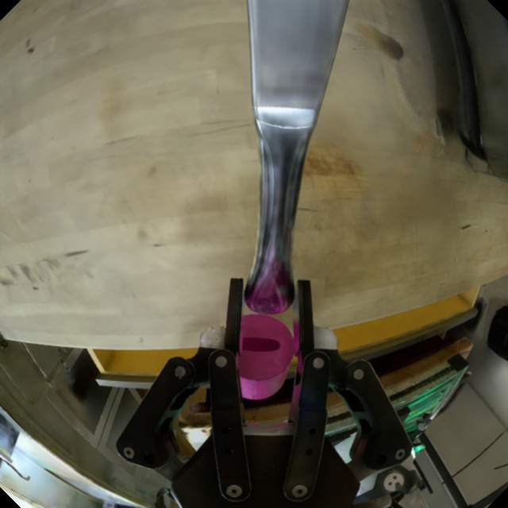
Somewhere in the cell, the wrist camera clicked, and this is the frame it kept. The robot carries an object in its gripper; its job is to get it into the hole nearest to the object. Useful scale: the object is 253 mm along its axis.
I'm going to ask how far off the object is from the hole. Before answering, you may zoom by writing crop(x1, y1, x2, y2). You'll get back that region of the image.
crop(160, 110, 420, 370)
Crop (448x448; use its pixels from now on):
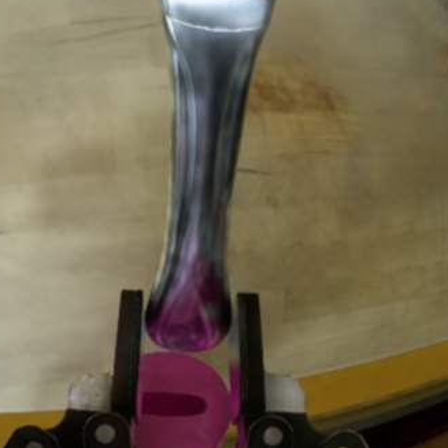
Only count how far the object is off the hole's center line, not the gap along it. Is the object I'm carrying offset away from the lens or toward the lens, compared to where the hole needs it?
It's offset away from the lens.
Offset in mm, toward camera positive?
-13.4 mm
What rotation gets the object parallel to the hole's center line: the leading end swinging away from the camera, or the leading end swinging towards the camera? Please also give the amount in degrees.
14° towards
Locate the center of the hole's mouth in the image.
[166, 404]
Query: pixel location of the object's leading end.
[184, 347]
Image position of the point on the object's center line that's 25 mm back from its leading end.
[188, 320]
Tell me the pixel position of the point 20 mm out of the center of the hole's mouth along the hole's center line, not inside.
[167, 379]
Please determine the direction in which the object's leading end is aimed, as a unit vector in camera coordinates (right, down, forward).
[0.01, 0.56, 0.83]
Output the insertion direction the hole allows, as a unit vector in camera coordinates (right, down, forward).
[-0.01, 0.75, 0.66]
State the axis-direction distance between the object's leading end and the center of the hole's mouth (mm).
21.4
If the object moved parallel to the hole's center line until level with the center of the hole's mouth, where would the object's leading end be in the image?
[182, 376]
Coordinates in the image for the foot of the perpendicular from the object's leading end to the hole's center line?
[167, 377]
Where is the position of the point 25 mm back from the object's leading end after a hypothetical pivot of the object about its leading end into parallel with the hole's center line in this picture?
[188, 303]
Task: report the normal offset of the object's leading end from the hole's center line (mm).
14.6
